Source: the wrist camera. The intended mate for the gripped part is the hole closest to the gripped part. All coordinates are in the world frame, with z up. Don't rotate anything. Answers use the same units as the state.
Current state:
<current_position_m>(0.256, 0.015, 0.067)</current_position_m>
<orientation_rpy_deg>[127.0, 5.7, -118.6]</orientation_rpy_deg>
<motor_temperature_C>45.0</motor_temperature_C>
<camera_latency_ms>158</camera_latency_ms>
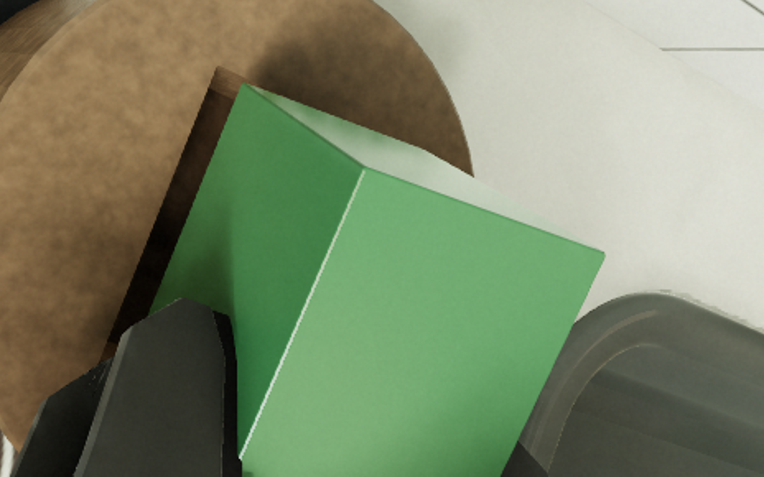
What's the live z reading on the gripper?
0.067 m
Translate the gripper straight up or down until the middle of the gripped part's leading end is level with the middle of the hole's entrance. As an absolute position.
(0.256, 0.015, 0.060)
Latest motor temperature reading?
45.0 C
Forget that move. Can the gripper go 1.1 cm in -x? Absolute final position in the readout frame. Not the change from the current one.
(0.245, 0.015, 0.067)
